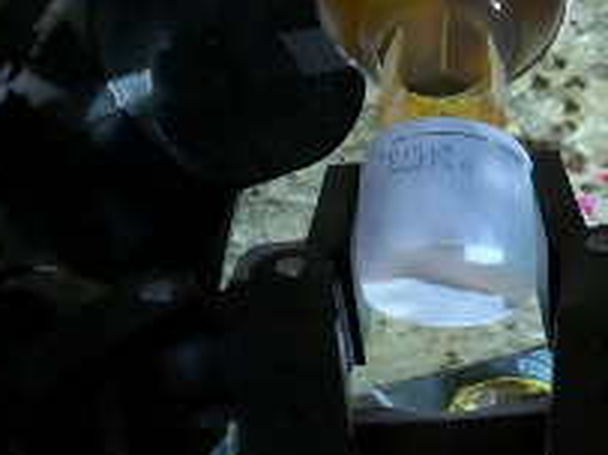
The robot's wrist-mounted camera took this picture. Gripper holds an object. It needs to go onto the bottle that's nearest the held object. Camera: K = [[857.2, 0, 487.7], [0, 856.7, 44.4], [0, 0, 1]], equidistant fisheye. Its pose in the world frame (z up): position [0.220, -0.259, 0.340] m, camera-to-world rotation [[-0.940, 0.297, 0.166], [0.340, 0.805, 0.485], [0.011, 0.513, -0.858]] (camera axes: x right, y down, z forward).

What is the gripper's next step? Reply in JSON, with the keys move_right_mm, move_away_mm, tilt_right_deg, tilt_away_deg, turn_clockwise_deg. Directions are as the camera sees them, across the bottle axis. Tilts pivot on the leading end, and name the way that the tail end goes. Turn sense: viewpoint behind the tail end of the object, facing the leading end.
{"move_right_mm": -1.5, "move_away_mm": 1.5, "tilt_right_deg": -1, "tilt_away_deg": -15, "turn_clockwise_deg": 0}
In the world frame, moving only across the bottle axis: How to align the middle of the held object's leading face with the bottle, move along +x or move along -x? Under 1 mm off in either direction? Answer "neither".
+x
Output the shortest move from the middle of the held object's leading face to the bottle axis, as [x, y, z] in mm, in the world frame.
[2.0, 0.8, 0.0]
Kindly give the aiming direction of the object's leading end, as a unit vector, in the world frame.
[-0.09, -0.25, -0.96]
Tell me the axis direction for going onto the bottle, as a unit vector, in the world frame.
[0.00, 0.00, -1.00]
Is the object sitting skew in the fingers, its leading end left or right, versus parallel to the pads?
Right
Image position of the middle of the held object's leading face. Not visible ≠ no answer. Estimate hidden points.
[446, 169]
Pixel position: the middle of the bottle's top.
[440, 123]
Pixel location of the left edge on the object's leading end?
[360, 165]
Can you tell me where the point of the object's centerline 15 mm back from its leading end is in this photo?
[444, 242]
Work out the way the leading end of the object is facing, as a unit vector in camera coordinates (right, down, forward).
[-0.01, -0.72, 0.69]
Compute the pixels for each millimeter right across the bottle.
5.1
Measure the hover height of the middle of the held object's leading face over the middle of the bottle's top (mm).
16
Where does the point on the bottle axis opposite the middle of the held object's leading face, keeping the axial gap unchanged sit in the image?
[437, 176]
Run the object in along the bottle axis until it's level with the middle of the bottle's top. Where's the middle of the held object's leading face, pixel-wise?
[448, 118]
